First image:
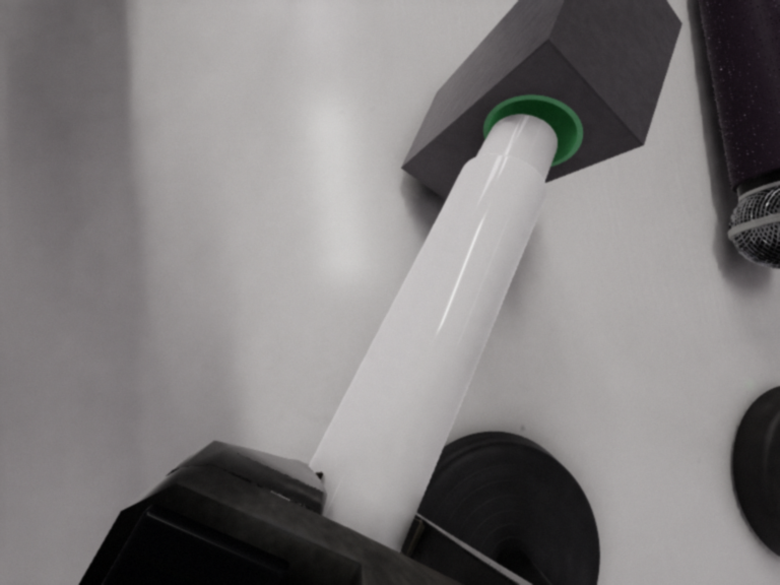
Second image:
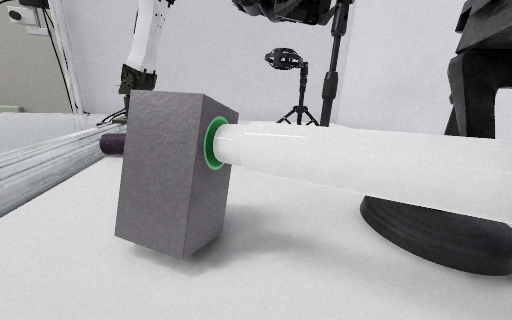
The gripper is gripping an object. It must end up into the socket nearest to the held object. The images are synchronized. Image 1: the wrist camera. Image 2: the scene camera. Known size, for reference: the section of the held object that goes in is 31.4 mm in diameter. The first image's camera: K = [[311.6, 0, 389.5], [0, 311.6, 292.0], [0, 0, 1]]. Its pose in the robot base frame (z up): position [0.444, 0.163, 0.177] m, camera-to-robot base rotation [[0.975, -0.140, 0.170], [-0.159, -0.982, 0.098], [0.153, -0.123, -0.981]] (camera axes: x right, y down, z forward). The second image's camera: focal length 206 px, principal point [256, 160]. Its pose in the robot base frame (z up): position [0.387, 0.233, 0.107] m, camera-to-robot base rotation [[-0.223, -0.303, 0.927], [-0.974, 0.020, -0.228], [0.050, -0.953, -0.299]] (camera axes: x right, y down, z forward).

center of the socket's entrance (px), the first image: [529, 136]
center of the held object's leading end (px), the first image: [522, 141]
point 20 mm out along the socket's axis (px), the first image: [512, 180]
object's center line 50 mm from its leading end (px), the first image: [470, 253]
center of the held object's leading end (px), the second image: [223, 143]
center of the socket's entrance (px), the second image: [219, 143]
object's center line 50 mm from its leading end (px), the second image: [298, 153]
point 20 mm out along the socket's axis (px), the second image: [246, 147]
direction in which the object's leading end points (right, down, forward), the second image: [-0.92, -0.15, 0.37]
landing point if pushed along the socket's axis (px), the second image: [217, 142]
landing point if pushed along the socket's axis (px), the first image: [526, 131]
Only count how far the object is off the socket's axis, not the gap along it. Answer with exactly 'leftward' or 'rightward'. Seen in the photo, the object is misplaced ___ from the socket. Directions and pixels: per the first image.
leftward
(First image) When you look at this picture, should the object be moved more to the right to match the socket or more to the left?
right
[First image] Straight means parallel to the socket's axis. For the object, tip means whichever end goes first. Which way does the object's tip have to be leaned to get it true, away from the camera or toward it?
Toward
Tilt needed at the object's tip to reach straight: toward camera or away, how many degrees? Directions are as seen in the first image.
Toward, 1.9°
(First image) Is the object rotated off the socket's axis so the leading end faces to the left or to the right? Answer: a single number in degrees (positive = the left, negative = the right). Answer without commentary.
-2.6
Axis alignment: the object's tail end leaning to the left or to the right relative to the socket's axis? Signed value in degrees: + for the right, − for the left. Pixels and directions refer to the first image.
-2.6
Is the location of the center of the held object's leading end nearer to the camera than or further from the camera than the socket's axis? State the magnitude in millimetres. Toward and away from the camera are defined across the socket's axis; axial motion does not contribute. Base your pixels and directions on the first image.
nearer, 1.9 mm
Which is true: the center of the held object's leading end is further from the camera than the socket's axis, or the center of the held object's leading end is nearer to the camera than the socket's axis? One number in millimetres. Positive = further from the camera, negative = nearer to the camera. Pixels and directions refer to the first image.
-1.9
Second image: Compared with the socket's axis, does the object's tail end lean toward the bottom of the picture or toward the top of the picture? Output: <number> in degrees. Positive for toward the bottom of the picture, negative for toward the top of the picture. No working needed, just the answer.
-0.1
